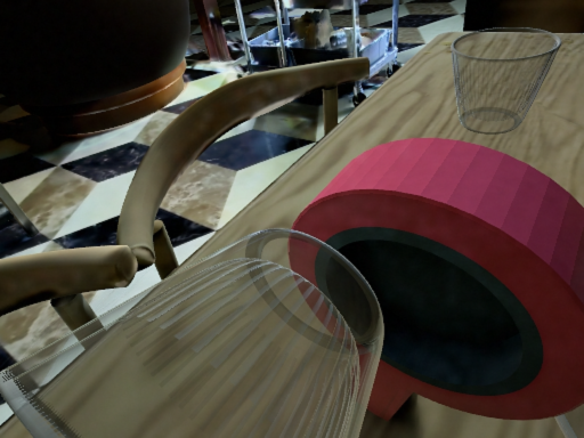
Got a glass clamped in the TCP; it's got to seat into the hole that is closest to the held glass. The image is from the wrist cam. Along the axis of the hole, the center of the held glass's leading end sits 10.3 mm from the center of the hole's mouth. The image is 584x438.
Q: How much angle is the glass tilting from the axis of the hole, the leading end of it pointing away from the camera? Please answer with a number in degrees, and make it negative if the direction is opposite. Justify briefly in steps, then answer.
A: If it were straight, the glass would be seen about 61° from end-on
It's seen about 59° from end-on
Its back end leans 61 - 59 = 2° towards the camera, so its leading end points away from the camera
Final answer: 2
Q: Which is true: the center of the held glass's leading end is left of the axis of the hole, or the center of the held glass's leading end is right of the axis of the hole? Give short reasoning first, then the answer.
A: Leading end at (312, 290), hole at (410, 317)
Gap along the axis ≈ 10.3 mm
Pushed straight in, it lands at (327, 270)
Its miss has a component of 94.4 px left
Scale that way ≈ 2.93 px/mm
Offset = 94.4 / 2.93 = 32.2 mm
Final answer: Left
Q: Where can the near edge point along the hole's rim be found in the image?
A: (458, 266)
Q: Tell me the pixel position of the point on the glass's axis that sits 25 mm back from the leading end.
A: (269, 343)
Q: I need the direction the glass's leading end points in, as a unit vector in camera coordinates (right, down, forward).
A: [0.58, -0.56, 0.60]
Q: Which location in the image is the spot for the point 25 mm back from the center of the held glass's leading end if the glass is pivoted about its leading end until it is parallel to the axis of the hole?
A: (269, 345)
